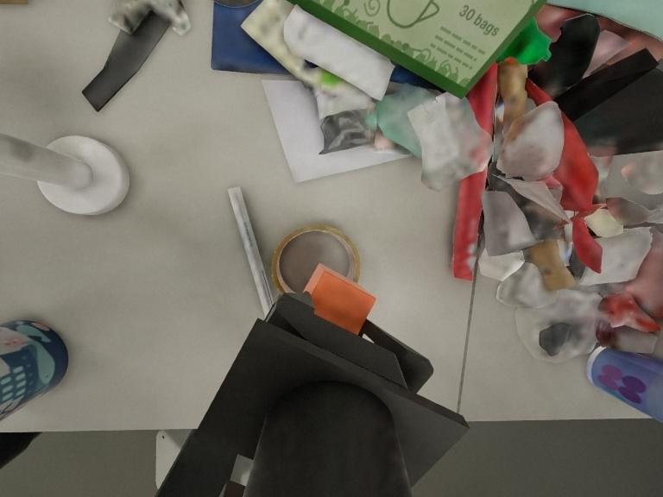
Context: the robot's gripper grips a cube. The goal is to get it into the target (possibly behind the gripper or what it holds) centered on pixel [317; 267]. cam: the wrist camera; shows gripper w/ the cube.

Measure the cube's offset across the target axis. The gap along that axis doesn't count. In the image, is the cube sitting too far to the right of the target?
Yes
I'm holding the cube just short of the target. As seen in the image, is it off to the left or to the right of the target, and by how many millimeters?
To the right, 10.1 mm
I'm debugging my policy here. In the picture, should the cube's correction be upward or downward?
Upward
